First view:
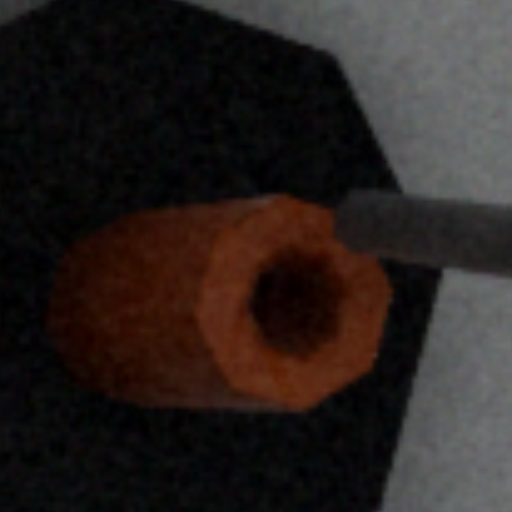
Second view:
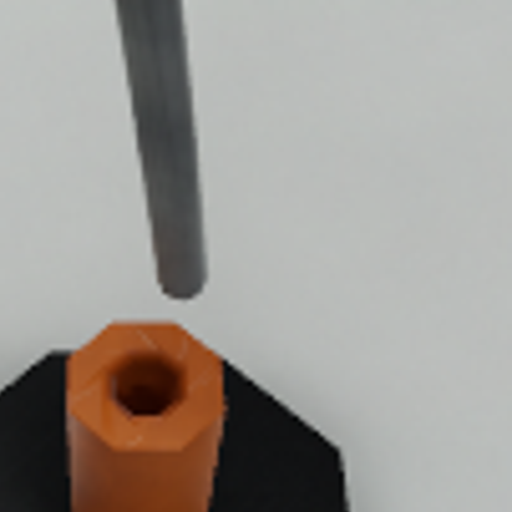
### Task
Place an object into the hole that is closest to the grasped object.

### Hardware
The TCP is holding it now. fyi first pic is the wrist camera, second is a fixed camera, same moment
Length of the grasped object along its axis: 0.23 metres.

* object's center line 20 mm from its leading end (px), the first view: (432, 231)
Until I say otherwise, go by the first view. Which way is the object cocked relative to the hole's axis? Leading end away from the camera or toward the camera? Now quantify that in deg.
away, 6 deg
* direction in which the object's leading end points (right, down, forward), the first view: [-0.51, 0.02, 0.86]
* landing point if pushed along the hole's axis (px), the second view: (178, 343)
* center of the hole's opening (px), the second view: (145, 382)
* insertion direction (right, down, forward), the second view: [0.06, 0.54, 0.84]
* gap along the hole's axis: 11.8 mm
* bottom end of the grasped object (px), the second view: (183, 287)
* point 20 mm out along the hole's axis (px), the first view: (384, 298)
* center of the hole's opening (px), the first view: (295, 302)
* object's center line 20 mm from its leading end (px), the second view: (171, 179)
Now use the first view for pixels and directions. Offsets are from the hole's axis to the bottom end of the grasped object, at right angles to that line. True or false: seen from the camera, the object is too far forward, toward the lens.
False
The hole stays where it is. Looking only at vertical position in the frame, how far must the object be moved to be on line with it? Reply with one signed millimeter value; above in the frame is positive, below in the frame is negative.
-7.5 mm
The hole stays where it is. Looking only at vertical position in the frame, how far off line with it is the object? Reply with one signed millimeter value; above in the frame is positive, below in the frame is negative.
+7.5 mm
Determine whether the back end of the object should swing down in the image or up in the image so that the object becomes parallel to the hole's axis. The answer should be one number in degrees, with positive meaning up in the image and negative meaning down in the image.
5
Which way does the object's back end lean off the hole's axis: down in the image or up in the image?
down
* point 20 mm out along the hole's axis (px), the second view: (151, 285)
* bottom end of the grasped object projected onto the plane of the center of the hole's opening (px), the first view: (305, 226)
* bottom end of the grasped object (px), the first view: (356, 221)
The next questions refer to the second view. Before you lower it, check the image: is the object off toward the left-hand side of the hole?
No
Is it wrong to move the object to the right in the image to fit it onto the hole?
Yes
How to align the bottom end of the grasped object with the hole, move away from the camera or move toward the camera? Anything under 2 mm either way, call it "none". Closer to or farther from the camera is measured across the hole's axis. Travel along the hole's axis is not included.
toward
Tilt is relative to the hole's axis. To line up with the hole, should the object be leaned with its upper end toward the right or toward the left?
Its upper end should be leaned toward the right.
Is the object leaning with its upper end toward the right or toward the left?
Its upper end is leaning toward the left.
